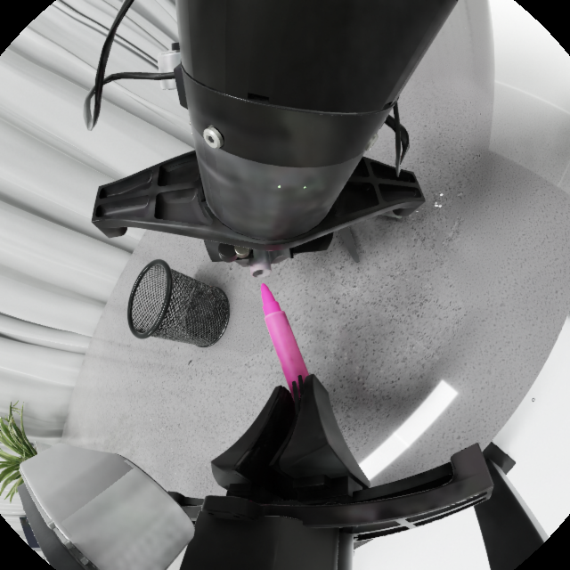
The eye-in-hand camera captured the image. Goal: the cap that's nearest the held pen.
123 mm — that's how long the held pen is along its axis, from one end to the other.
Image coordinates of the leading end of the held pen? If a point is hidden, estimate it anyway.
[262, 283]
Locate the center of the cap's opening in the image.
[261, 273]
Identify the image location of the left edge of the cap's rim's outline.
[252, 274]
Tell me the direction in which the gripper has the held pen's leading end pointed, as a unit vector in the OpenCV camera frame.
[-0.34, -0.87, 0.37]
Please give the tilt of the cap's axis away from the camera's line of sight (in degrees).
65
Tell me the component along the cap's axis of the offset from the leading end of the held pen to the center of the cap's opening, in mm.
5.9
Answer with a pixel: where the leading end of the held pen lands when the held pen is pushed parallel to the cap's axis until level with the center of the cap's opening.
[261, 276]
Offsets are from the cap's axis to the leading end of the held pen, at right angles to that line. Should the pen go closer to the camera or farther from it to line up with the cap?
Closer
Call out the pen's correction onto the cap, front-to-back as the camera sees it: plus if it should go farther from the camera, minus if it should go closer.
-4.0 mm
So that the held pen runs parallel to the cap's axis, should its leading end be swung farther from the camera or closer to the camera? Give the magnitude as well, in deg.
1° closer
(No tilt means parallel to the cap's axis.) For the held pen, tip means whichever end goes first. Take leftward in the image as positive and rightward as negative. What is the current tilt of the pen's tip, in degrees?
11°
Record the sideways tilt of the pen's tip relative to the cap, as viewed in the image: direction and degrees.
Left, 11°
